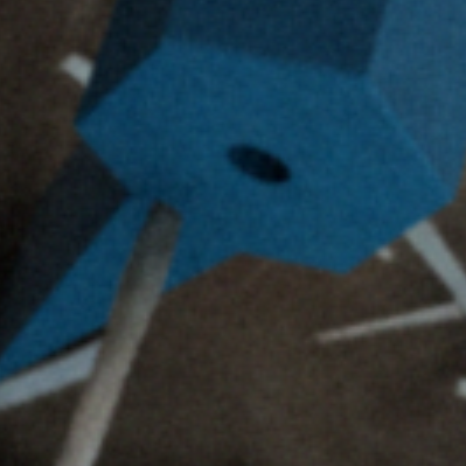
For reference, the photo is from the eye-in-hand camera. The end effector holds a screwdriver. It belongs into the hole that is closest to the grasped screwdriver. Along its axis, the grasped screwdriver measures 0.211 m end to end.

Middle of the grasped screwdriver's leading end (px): (169, 206)
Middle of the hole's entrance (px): (258, 164)
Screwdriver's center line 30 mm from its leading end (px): (90, 420)
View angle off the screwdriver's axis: 51.9°
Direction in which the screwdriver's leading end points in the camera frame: [0.34, -0.79, 0.51]
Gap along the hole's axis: 2.8 mm
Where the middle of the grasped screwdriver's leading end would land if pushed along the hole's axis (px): (176, 186)
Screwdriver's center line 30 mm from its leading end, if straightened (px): (94, 435)
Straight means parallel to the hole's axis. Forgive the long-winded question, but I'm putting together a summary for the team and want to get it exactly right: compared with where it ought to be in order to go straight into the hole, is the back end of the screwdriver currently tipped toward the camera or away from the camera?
Toward
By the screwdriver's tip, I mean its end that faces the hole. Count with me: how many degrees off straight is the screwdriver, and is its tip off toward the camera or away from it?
5.3 degrees, away from the camera.
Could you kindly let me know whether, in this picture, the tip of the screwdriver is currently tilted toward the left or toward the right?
The tip is tilted toward the right.
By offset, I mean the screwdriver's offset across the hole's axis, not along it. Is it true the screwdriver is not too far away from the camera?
No
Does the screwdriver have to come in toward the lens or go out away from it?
in
